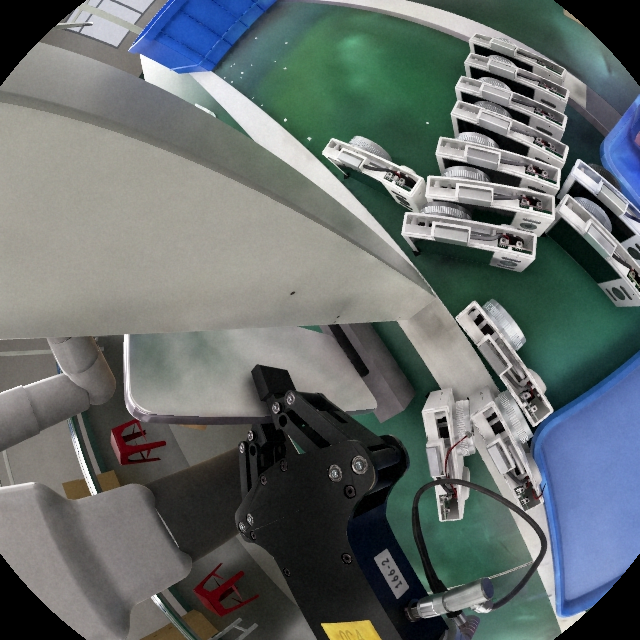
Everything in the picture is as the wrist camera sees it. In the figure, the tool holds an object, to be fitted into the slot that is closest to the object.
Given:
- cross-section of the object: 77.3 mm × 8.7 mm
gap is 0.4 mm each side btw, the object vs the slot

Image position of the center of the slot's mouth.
(341,338)
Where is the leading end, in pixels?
(352,372)
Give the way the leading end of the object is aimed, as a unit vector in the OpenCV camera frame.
[0.65, 0.21, 0.73]
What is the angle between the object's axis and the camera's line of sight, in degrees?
34°
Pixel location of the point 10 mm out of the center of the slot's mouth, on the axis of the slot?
(336,338)
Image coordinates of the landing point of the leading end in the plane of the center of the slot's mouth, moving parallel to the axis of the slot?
(358,369)
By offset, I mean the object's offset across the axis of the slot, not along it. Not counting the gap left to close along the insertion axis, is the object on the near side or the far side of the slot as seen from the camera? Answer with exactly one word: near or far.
near
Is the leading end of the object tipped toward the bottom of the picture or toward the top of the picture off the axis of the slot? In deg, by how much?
down, 15°
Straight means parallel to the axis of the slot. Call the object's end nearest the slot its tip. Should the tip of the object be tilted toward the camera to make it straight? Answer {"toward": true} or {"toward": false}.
{"toward": false}
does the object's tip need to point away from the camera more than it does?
yes
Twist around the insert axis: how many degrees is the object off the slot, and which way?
9°, counterclockwise
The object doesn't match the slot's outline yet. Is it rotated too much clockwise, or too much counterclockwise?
It's rotated too much counterclockwise.
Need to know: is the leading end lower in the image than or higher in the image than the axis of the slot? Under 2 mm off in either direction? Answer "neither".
lower
